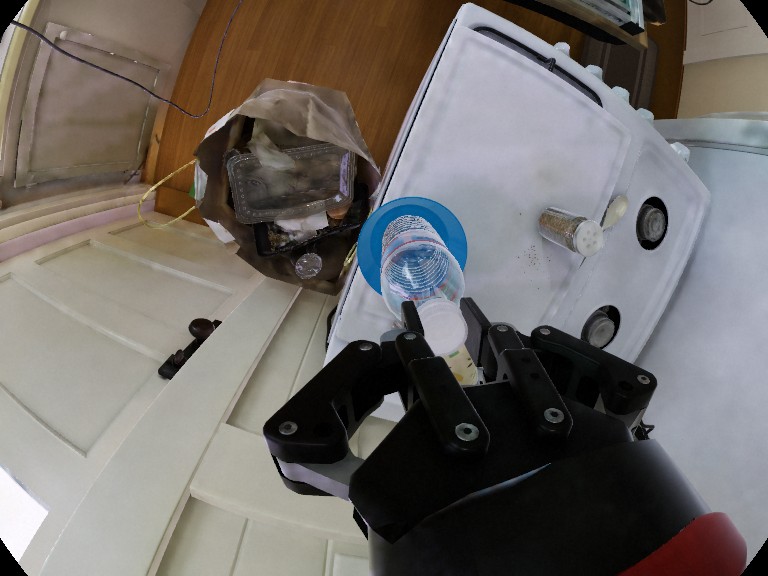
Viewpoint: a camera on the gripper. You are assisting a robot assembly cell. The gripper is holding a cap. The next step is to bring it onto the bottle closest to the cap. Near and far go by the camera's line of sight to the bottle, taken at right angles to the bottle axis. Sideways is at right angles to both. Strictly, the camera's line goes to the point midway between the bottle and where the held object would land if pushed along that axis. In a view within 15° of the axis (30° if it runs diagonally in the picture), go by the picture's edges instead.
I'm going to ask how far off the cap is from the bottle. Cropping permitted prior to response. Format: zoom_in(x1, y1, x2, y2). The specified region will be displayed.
zoom_in(390, 250, 490, 350)
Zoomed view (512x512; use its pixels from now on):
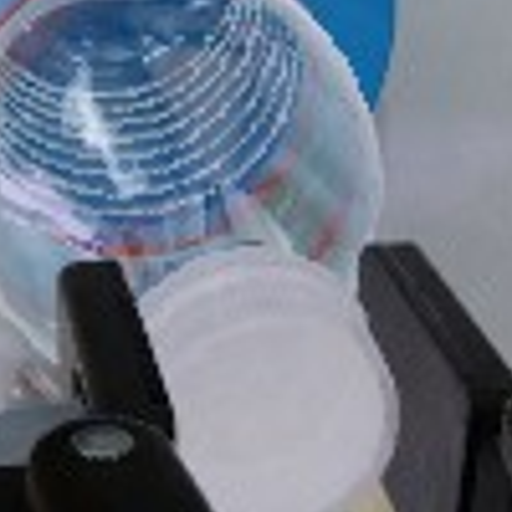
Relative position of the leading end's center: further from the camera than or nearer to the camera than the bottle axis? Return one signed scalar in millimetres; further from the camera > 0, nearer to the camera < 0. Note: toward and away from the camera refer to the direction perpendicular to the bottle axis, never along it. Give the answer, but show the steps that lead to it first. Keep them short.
Leading end at (242, 370), bottle at (215, 330)
Gap along the axis ≈ 20.5 mm
Pushed straight on, it lands at (214, 289)
Its miss has a component of 39.2 px nearer to the camera
Scale that way ≈ 7.53 px/mm
Offset = 39.2 / 7.53 = 5.2 mm
Answer: -5.2
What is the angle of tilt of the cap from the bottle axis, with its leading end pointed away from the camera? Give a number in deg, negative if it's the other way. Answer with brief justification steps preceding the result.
Leading end at (242, 370)
10 mm back along its center line: (261, 415)
If it were straight, that would be at (258, 416)
The difference has a component of 0.0 px further from the camera
At about 8.48 px/mm, that's 0.0 / 8.48 = 0.0 mm
Its tail end leans asin(0.0 / 10) = 0° that way
Answer: 0
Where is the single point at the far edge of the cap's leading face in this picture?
(277, 476)
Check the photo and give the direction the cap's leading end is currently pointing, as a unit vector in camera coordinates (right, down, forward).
[-0.04, -0.36, 0.93]
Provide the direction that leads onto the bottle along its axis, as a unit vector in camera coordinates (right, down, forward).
[-0.01, -0.37, 0.93]
